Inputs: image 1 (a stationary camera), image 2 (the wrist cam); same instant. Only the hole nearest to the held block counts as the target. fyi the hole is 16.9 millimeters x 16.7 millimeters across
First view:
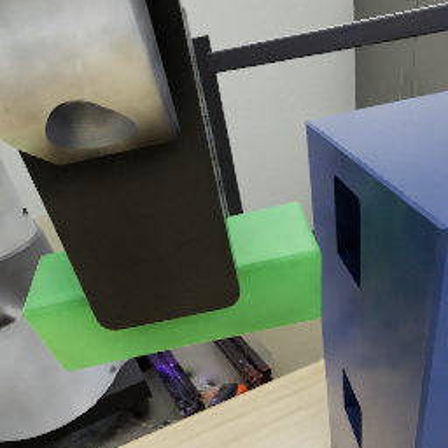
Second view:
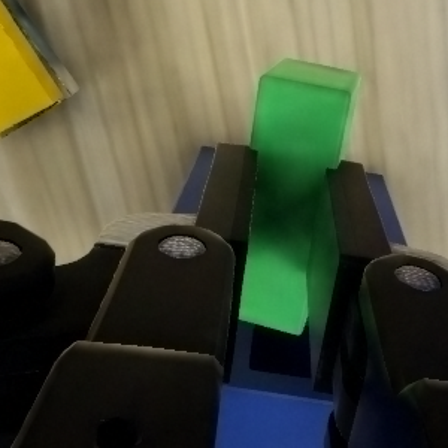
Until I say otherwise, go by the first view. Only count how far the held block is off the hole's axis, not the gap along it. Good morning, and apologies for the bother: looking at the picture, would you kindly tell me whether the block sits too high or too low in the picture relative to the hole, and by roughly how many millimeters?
Too low, by 4.1 mm
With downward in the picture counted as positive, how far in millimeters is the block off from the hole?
+4.1 mm
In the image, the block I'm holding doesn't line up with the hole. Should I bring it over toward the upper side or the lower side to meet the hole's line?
upper
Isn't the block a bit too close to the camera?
Yes
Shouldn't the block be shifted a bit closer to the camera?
No
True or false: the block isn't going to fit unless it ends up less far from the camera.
False
